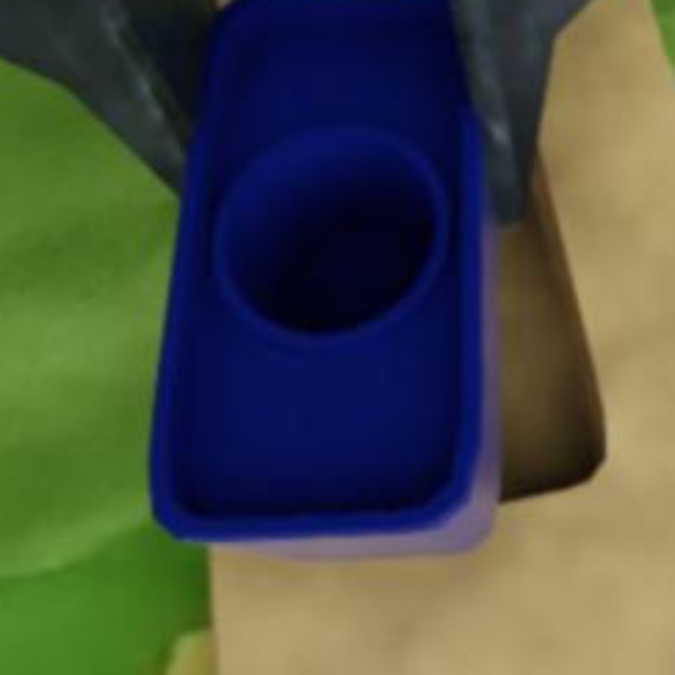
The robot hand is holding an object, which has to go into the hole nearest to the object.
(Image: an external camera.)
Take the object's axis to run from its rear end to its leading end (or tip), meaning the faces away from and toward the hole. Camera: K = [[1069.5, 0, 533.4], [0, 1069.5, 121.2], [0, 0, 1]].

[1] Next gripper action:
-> Swing the object's rear end 7° to the right, pivoting on its leading end. Twist it 10° anticlockwise, as seen from its rear end. Move the object 6.5 mm to the right and 5.4 mm further from the camera. Then push it straight in.

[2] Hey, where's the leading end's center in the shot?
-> (386, 317)

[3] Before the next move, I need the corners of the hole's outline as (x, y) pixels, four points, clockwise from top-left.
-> (294, 100), (518, 64), (622, 477), (346, 536)

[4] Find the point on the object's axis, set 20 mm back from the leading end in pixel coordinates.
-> (340, 244)

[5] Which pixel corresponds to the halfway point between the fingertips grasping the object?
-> (387, 225)

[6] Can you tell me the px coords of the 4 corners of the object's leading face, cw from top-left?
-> (290, 125), (496, 111), (505, 555), (253, 566)

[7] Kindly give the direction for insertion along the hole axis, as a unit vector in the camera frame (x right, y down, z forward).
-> [-0.03, 0.52, 0.85]

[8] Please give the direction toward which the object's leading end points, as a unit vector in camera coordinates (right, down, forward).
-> [0.08, 0.47, 0.88]

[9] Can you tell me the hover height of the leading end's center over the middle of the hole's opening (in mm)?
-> 3.4 mm

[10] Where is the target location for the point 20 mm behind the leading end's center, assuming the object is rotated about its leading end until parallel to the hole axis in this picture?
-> (367, 232)

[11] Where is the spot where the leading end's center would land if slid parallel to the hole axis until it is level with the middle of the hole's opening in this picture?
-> (389, 328)

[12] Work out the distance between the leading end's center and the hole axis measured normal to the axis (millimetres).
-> 8.5 mm
